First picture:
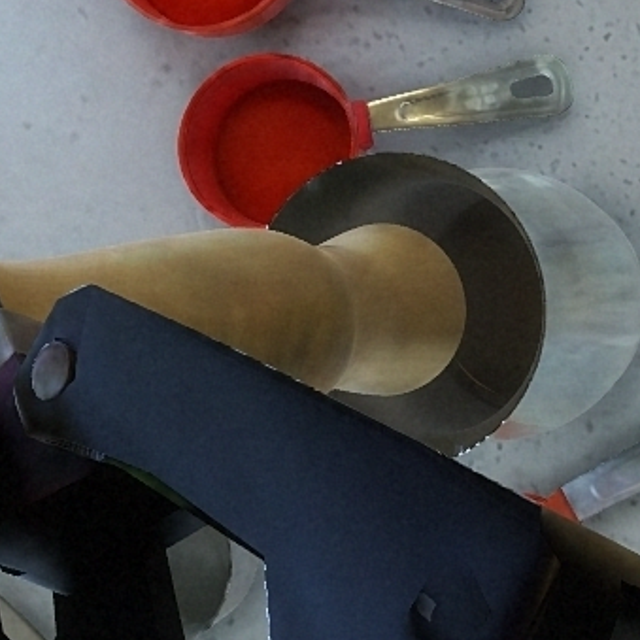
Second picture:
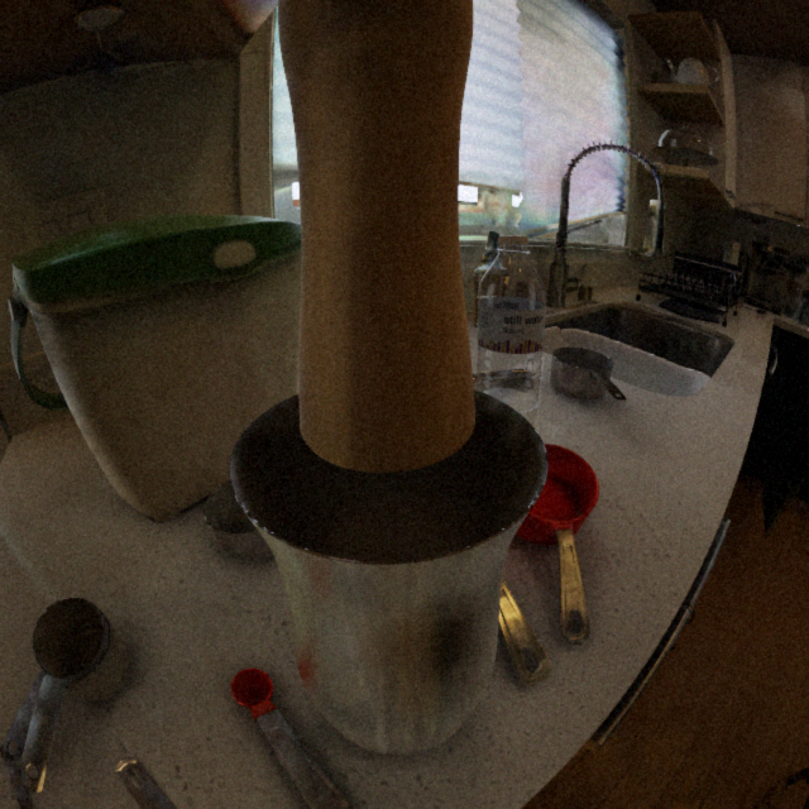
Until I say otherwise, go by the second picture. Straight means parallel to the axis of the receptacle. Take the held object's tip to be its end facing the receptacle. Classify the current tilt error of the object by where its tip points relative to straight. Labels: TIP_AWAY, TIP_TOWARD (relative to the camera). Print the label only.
TIP_AWAY

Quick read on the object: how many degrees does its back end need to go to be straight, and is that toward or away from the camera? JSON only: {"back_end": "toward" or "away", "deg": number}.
{"back_end": "away", "deg": 2}

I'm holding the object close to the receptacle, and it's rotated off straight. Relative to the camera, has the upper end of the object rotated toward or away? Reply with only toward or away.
toward
